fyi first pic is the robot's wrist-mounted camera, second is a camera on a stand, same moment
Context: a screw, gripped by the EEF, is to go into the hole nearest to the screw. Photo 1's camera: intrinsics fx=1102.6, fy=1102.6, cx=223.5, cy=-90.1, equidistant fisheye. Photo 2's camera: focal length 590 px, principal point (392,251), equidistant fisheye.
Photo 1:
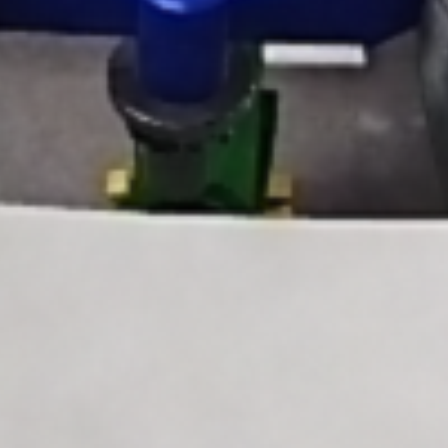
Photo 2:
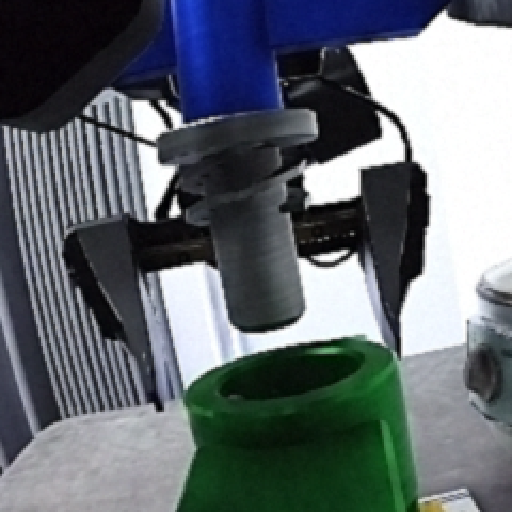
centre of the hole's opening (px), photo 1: (185,240)
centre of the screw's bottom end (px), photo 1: (176,179)
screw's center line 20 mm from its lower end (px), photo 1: (179,110)
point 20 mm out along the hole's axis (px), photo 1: (189,174)
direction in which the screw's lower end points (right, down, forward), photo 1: [-0.06, 0.76, 0.64]
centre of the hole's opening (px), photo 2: (288,371)
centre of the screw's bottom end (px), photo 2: (269,324)
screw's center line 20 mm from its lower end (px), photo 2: (245,194)
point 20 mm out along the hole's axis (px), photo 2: (260,226)
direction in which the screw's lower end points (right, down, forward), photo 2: [0.15, 0.98, 0.13]
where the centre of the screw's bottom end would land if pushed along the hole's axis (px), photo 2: (275,354)
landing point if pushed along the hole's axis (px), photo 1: (175,194)
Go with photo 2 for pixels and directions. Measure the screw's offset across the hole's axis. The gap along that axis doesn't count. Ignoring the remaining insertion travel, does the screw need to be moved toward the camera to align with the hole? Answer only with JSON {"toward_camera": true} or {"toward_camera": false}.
{"toward_camera": true}
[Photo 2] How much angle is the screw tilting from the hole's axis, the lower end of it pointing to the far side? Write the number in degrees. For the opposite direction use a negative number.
1
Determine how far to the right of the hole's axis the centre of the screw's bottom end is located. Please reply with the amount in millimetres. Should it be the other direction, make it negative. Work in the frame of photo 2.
-1
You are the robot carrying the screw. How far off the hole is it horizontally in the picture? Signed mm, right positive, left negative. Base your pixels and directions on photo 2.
-1 mm
